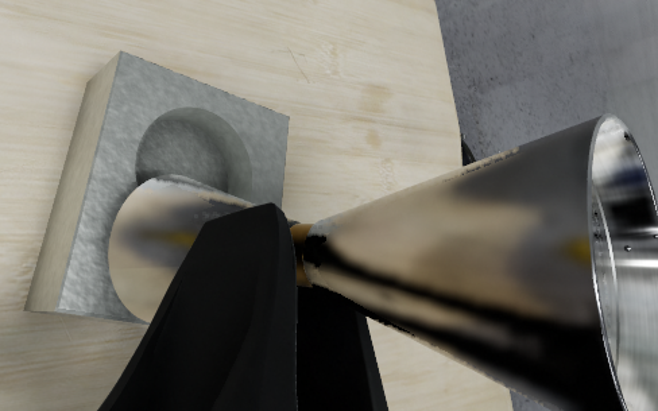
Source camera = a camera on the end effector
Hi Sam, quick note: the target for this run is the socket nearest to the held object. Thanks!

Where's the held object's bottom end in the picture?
(171, 246)
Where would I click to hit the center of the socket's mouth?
(197, 170)
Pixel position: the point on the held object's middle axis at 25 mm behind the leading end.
(230, 250)
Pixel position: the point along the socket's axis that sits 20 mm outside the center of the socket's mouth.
(230, 157)
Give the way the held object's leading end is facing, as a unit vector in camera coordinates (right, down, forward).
[-0.70, 0.17, 0.69]
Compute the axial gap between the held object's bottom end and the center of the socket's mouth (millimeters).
6.1
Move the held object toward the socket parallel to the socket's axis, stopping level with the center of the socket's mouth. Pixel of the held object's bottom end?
(162, 248)
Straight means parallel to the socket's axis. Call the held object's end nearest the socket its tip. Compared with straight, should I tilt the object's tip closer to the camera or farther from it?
Farther from the camera.
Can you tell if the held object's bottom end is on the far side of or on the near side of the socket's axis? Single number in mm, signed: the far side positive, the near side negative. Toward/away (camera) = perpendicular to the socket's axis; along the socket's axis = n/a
-18.9
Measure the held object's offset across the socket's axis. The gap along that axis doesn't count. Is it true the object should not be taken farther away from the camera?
No
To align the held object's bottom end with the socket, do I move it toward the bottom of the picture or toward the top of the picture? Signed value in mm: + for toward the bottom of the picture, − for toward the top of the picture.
-19.8
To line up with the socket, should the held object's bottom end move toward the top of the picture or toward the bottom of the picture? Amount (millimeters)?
19.8 mm up
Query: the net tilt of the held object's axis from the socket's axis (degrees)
12
